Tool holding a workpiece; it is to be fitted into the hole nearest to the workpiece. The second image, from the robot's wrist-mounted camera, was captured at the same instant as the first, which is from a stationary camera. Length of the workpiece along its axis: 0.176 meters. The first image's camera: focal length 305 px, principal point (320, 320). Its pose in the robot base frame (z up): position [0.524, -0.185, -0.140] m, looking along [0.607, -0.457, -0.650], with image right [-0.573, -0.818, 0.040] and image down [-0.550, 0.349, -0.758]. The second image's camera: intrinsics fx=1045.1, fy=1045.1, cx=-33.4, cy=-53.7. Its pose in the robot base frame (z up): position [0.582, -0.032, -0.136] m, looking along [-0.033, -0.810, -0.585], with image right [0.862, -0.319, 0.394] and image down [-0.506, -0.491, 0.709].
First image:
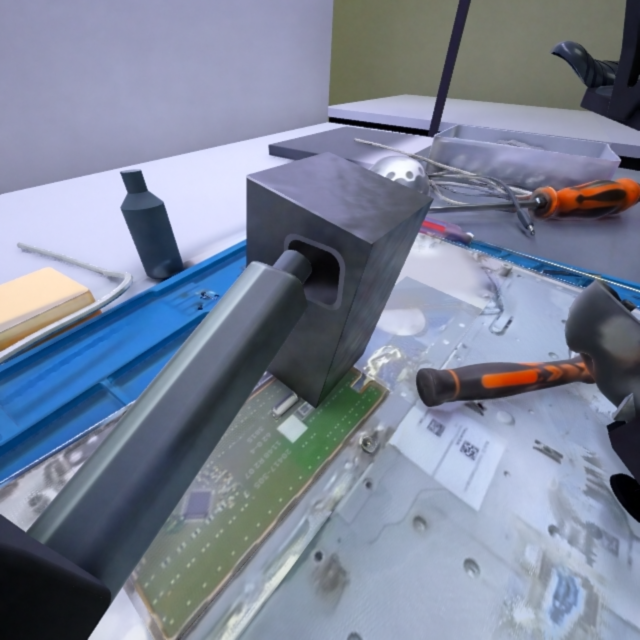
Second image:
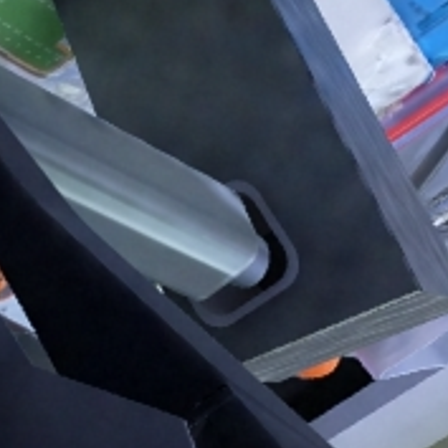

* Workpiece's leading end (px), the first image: (298, 262)
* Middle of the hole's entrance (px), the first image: (312, 273)
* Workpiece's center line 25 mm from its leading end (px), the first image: (248, 329)
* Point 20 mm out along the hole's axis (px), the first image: (265, 305)
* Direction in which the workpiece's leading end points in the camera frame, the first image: [0.48, -0.77, 0.42]
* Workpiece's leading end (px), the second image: (247, 260)
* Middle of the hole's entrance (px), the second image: (227, 252)
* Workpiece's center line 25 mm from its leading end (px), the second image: (154, 215)
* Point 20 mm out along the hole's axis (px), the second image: (180, 243)
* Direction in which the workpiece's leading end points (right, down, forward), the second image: [0.75, 0.45, 0.49]
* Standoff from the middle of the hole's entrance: 0.28 cm
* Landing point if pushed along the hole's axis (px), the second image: (253, 261)
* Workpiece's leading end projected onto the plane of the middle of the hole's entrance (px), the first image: (304, 258)
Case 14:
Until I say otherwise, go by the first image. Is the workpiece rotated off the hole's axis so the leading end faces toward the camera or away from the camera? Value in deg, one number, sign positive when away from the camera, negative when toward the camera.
-9
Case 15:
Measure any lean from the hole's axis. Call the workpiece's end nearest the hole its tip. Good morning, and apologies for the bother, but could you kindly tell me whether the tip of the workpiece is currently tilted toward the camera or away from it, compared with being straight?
Toward
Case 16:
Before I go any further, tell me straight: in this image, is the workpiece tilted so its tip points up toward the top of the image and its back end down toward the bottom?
Yes
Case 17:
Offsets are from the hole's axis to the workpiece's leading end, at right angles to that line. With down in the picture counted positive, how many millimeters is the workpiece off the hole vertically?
-5.0 mm
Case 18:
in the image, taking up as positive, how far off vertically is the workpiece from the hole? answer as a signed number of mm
+5.0 mm
